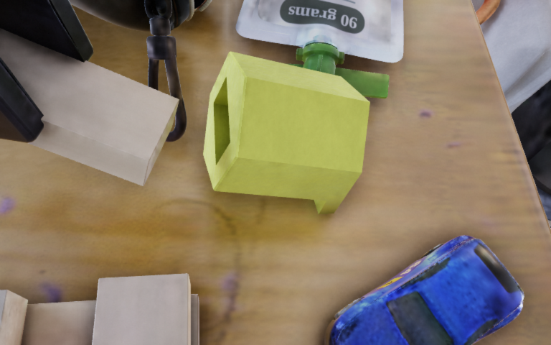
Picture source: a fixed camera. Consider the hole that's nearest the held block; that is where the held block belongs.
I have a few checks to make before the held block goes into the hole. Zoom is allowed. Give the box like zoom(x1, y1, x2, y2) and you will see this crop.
zoom(0, 35, 310, 345)
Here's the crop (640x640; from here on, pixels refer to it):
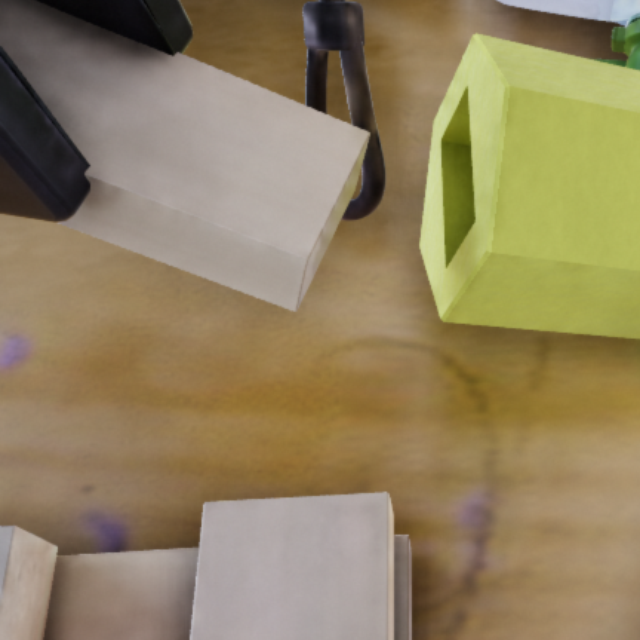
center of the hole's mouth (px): (456, 177)
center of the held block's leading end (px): (334, 221)
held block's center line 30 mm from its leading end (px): (123, 137)
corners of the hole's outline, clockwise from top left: (467, 84), (475, 221), (445, 269), (440, 140)
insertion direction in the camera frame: [0.91, 0.10, 0.40]
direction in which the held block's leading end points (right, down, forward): [0.91, 0.37, 0.18]
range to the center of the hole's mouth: 13.8 cm
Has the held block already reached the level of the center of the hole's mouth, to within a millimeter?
no
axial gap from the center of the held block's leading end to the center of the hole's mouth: 18.6 mm
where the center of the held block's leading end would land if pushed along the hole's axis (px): (459, 237)
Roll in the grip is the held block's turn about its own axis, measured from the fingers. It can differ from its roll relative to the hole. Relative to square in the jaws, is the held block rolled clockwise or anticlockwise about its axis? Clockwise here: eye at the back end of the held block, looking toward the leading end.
anticlockwise
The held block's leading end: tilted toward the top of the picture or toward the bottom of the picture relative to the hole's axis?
down
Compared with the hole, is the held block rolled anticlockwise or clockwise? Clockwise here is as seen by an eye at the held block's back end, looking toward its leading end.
anticlockwise
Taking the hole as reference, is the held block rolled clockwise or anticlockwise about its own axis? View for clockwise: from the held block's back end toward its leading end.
anticlockwise
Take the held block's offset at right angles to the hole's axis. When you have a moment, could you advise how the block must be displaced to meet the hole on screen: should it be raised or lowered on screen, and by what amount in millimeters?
Raised, 9.1 mm
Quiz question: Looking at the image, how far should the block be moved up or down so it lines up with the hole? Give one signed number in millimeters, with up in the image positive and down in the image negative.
+9.1 mm
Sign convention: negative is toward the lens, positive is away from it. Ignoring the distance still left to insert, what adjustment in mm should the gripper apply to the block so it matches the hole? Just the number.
6.2
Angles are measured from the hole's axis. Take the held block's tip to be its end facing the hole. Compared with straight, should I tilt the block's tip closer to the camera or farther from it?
Farther from the camera.
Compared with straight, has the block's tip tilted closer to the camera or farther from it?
Closer to the camera.
